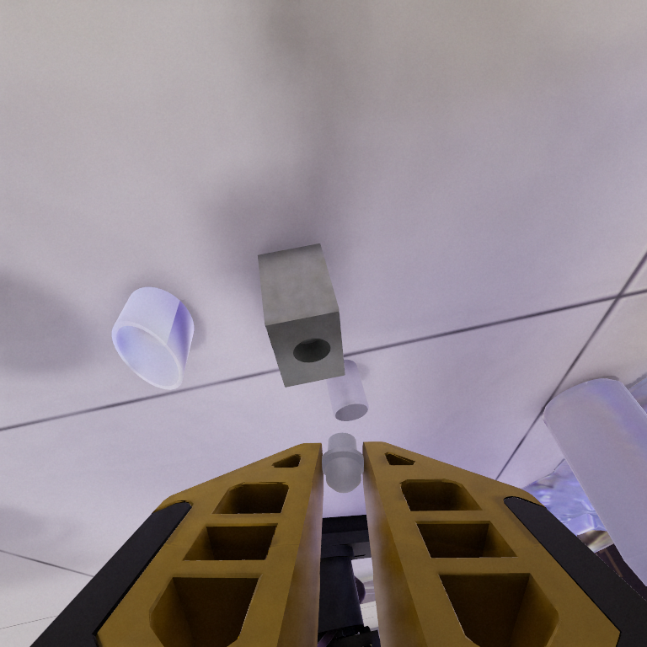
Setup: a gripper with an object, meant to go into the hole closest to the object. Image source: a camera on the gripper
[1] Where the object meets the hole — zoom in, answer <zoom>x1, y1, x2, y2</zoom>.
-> <zoom>170, 260, 430, 520</zoom>
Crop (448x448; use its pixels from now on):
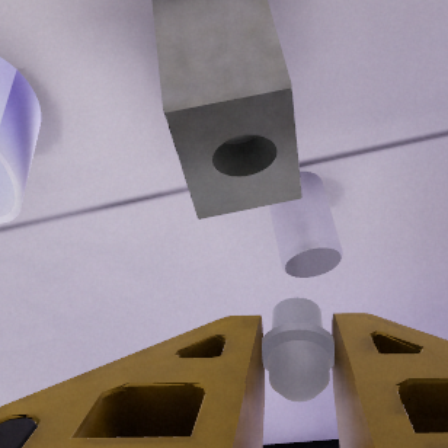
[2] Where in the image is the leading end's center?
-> (296, 314)
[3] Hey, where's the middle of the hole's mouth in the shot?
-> (244, 156)
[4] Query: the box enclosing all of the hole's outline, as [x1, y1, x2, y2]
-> [212, 135, 277, 176]
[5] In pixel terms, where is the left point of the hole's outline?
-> (212, 163)
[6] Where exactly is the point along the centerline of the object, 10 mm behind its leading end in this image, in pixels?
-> (299, 373)
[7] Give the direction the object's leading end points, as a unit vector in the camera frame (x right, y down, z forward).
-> [0.01, -0.53, 0.85]
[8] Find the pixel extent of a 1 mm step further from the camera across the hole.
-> 3.4
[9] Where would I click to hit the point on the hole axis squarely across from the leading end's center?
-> (277, 317)
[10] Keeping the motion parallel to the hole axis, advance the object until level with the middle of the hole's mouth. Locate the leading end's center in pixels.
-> (261, 154)
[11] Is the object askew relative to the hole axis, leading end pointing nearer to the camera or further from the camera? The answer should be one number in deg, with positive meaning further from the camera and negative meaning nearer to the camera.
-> 17
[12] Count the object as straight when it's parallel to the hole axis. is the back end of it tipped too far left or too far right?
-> left
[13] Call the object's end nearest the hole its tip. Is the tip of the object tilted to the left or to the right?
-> The tip is tilted to the right.
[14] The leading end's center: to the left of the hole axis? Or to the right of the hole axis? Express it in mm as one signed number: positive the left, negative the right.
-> -3.0
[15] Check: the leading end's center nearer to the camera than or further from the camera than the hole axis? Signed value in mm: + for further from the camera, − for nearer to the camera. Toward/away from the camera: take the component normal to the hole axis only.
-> 0.5
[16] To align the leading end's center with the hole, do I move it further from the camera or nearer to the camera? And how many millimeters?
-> nearer, 0.5 mm
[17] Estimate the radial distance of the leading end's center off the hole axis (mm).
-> 3.0 mm
